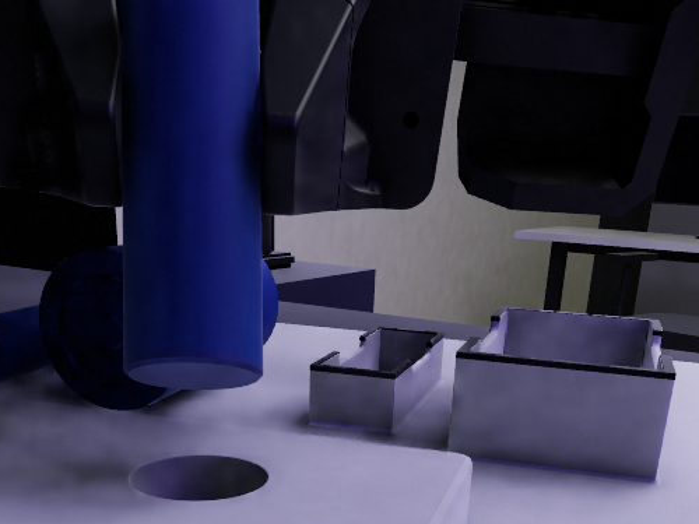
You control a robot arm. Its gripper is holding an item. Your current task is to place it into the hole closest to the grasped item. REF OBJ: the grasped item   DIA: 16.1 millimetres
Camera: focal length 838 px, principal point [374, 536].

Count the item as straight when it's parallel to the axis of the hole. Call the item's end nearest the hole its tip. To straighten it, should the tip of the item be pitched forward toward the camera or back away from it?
The tip should be pitched back away from the camera.
